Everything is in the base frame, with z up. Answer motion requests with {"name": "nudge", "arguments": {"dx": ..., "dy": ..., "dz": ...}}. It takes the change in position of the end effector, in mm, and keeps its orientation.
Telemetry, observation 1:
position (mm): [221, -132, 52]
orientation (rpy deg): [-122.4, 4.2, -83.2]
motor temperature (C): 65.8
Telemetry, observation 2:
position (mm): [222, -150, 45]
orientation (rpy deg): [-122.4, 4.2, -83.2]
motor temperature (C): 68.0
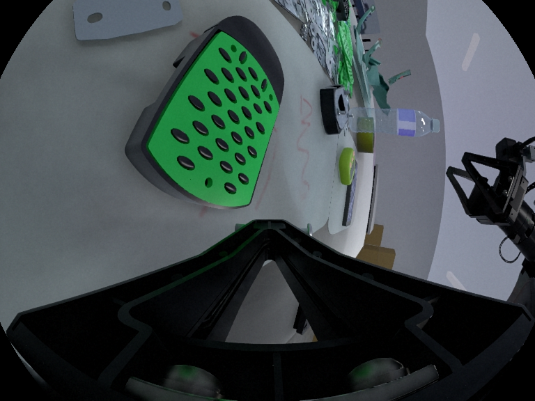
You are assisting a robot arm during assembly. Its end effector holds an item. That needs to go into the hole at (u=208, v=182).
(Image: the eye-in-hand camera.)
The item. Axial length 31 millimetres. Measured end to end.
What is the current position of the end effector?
[222, -150, 45]

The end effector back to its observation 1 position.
{"name": "nudge", "arguments": {"dx": -1, "dy": 18, "dz": 7}}

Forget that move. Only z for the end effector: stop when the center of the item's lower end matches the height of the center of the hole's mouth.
{"name": "nudge", "arguments": {"dx": 0, "dy": 0, "dz": -11}}
